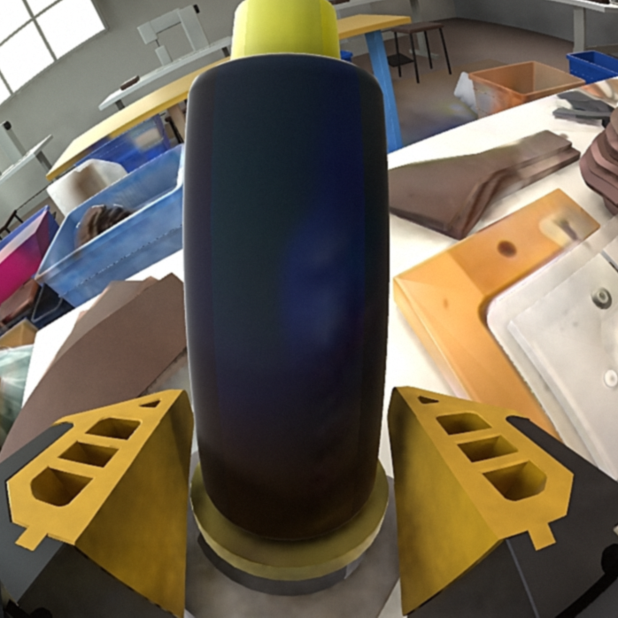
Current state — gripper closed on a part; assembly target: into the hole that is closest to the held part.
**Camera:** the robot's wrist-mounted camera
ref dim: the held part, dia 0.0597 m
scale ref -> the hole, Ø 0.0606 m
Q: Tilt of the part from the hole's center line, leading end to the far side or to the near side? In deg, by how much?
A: 2° to the far side
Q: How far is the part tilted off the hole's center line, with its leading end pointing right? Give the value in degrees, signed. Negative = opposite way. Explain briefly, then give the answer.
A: Leading end at (289, 497)
50 mm back along its center line: (287, 369)
If it were straight, that would be at (322, 371)
The difference has a component of 34.5 px left
At about 4.27 px/mm, that's 34.5 / 4.27 = 8.1 mm
Its back end leans asin(8.1 / 50) = 9° that way, so its leading end points right
=> 9
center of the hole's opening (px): (283, 517)
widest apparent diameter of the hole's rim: 178 px
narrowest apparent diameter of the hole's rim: 138 px
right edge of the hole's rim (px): (370, 534)
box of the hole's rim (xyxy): [192, 455, 370, 596]
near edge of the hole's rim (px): (260, 592)
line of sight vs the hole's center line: 34°
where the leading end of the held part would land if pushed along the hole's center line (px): (283, 517)
